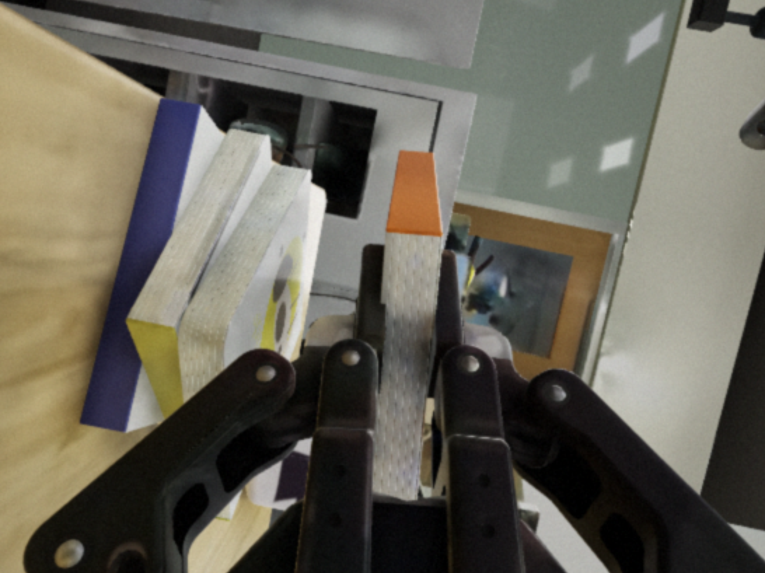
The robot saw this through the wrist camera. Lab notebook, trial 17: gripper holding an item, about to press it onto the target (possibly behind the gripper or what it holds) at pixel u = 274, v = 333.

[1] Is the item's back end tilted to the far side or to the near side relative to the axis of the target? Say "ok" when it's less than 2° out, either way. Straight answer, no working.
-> ok

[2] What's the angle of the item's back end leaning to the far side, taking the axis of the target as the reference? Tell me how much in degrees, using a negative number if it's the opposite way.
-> -1

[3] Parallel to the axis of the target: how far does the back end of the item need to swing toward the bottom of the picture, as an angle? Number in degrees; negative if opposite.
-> 6

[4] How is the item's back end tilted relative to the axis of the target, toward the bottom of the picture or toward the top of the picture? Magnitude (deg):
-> up, 6°

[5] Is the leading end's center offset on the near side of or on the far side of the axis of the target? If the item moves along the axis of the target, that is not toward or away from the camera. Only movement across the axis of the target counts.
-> near side

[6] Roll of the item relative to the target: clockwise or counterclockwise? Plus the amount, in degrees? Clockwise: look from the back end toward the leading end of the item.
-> clockwise, 15°

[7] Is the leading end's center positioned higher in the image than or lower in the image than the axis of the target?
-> higher

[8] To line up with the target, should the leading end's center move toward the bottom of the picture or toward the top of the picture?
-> down

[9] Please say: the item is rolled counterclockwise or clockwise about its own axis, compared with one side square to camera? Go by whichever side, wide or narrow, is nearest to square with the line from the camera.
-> counterclockwise
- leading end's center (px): (382, 306)
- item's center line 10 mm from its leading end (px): (411, 308)
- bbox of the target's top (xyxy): [225, 162, 312, 522]
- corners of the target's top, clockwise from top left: (312, 162), (301, 328), (233, 522), (225, 340)
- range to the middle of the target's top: 21.9 cm
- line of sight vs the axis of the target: 80°
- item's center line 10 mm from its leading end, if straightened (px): (411, 311)
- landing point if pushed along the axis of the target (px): (277, 286)
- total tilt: 6°
